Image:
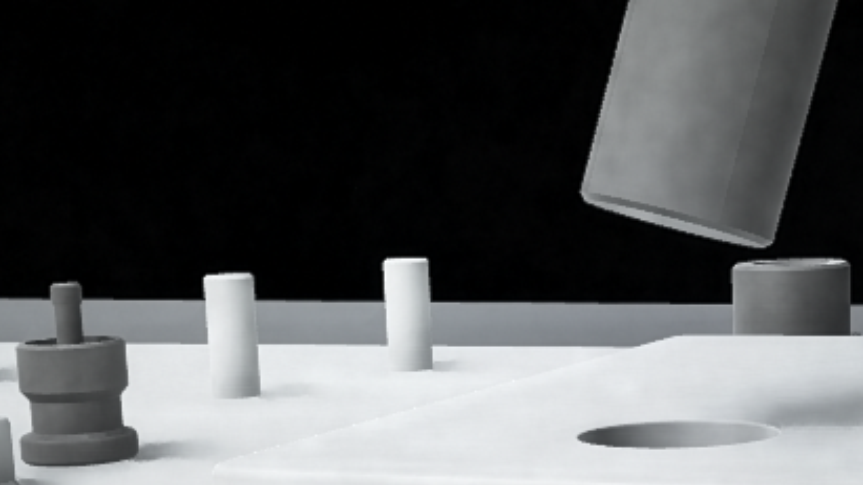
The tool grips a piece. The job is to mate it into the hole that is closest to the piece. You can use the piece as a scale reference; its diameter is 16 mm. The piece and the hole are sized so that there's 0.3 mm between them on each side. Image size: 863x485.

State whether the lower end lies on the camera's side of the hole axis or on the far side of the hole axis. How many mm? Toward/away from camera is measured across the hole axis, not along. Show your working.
Lower end at (674, 224), hole at (678, 432)
Gap along the axis ≈ 17.3 mm
Pushed straight in, it lands at (680, 437)
Its miss has a component of 4.2 px towards the camera
Scale that way ≈ 1.7 px/mm
Offset = 4.2 / 1.7 = 2.5 mm
=> camera's side, 2.5 mm

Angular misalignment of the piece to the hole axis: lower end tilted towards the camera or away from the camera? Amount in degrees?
towards, 5°

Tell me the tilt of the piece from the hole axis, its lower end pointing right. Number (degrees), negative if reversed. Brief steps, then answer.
Lower end at (674, 224)
10 mm back along its center line: (706, 101)
If it were straight, that would be at (671, 96)
The difference has a component of 35.2 px right
At about 12.55 px/mm, that's 35.2 / 12.55 = 2.8 mm
Its tail end leans asin(2.8 / 10) = 16° that way, so its lower end points left
=> -16

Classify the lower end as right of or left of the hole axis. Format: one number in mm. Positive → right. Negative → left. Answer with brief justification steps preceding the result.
Lower end at (674, 224), hole at (678, 432)
Gap along the axis ≈ 17.3 mm
Pushed straight in, it lands at (680, 437)
Its miss has a component of 1.4 px right
Scale that way ≈ 12.05 px/mm
Offset = 1.4 / 12.05 = 0.1 mm
=> 0.1

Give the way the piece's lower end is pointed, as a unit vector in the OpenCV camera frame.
[-0.25, 0.96, 0.13]

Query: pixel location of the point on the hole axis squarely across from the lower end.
(673, 222)
